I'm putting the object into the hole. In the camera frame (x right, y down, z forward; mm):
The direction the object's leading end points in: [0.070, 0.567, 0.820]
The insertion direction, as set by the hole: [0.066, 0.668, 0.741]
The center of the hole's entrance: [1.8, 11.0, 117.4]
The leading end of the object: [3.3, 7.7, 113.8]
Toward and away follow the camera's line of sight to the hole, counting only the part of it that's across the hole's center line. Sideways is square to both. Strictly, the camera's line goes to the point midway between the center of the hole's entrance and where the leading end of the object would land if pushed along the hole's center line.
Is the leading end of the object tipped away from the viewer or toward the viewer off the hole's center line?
away
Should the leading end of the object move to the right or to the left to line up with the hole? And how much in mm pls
2 mm left
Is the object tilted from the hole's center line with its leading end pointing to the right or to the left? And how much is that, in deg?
1° right
